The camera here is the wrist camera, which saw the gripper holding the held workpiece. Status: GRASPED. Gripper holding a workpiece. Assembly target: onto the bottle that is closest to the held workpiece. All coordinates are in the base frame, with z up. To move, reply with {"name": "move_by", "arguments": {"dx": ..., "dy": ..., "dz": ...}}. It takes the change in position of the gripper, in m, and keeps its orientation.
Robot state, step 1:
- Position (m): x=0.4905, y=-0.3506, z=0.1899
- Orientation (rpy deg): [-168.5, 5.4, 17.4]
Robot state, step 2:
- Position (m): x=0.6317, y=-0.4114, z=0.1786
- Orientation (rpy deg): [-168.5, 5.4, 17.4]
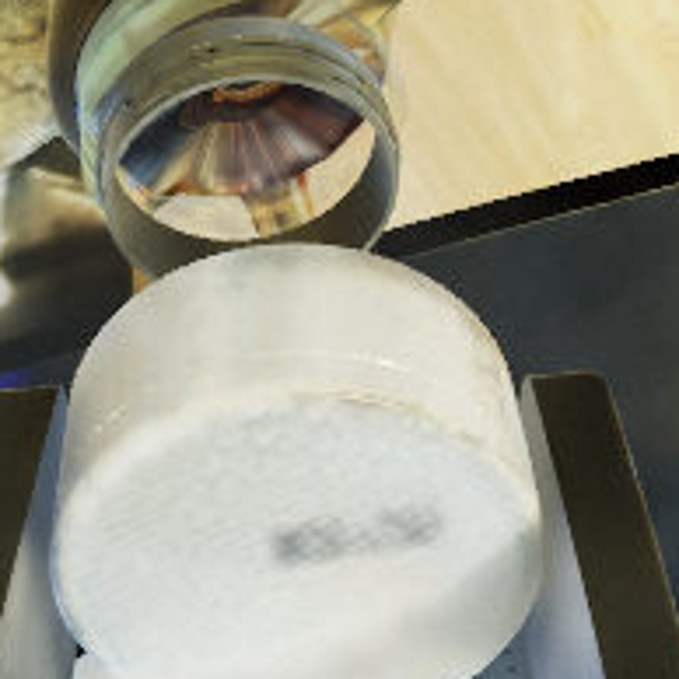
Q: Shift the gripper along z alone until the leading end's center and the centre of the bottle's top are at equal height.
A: {"name": "move_by", "arguments": {"dx": 0.0000, "dy": 0.0000, "dz": -0.0335}}
